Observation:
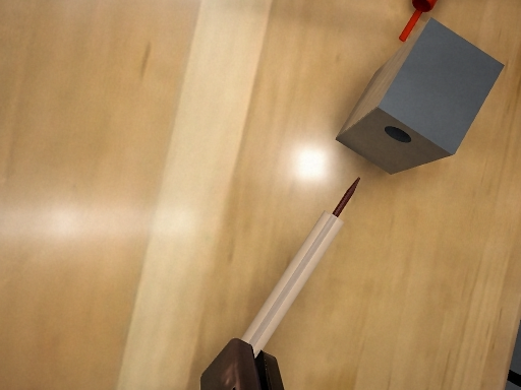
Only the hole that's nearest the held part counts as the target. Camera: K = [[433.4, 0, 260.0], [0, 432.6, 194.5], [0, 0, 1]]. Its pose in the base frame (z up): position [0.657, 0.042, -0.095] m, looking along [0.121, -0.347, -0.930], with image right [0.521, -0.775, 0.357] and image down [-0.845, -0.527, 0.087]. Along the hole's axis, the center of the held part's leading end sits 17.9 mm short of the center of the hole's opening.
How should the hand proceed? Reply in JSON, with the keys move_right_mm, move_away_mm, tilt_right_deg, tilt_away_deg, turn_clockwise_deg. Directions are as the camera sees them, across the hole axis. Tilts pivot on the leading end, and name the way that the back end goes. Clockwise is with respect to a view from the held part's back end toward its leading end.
{"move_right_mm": 3.8, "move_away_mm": -5.4, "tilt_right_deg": 2, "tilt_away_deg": -4, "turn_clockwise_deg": 0}

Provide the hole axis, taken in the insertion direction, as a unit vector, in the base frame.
[1.00, 0.00, 0.00]

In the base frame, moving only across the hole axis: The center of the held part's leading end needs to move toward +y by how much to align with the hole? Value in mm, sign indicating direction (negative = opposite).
-0.4

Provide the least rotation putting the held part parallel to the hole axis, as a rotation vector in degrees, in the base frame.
[0, 5, 0]
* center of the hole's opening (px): [397, 134]
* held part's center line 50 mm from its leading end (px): [279, 300]
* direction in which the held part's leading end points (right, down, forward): [0.55, -0.83, 0.04]
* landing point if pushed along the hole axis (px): [384, 134]
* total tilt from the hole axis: 5 deg
